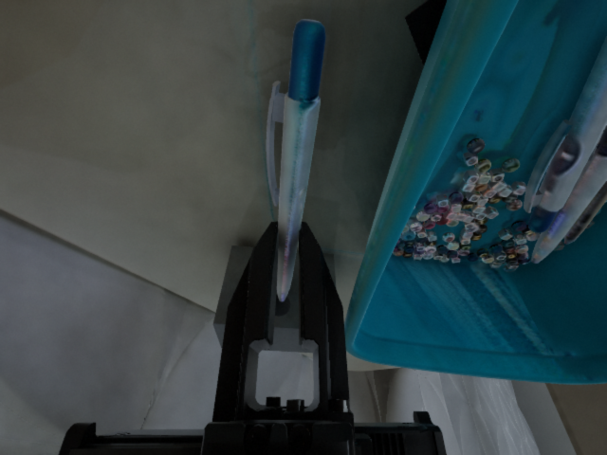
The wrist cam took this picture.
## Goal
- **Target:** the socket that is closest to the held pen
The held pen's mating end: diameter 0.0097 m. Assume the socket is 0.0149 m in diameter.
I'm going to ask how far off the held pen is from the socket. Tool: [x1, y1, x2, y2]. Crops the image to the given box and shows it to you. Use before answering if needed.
[240, 250, 340, 350]
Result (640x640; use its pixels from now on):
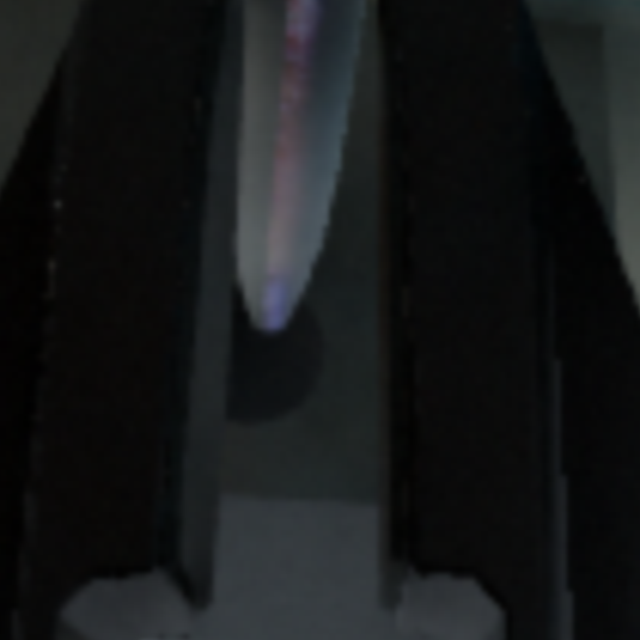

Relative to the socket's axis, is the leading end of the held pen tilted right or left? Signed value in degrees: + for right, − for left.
1

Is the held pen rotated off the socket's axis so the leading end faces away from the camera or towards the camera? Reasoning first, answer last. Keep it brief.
Leading end at [269, 317]
30 mm back along its center line: [287, 142]
If it were straight, that would be at [289, 160]
The difference has a component of 17.7 px away from the camera
At about 10.08 px/mm, that's 17.7 / 10.08 = 1.8 mm
Its back end leans asin(1.8 / 30) = 3° that way, so its leading end points towards the camera
Final answer: towards

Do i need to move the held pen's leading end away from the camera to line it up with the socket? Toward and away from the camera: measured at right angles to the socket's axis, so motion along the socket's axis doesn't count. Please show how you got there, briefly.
Leading end at [269, 317], socket at [250, 350]
Gap along the axis ≈ 2.2 mm
Pushed straight in, it lands at [268, 327]
Its miss has a component of 25.5 px away from the camera
Scale that way ≈ 9.48 px/mm
Offset = 25.5 / 9.48 = 2.7 mm
Final answer: no

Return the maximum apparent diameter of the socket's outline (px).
151 px

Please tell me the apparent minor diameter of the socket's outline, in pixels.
142 px

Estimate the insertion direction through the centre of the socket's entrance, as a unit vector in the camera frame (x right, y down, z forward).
[-0.12, 0.65, 0.75]
